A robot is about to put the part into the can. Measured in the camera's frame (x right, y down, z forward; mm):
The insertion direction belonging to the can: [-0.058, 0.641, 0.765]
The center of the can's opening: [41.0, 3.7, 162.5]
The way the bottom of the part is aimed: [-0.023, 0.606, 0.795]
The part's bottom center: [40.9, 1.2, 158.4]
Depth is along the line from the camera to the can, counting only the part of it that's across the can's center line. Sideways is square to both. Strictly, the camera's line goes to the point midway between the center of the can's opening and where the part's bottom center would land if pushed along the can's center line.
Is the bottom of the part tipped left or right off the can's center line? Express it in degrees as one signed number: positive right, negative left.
0.7
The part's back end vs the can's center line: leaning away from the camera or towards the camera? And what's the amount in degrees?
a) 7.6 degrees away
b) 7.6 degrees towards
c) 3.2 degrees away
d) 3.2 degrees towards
d
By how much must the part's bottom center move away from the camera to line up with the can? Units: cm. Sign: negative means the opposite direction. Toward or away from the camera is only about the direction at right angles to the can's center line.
0.08
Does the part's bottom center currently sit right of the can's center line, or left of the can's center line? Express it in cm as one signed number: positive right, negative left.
0.00
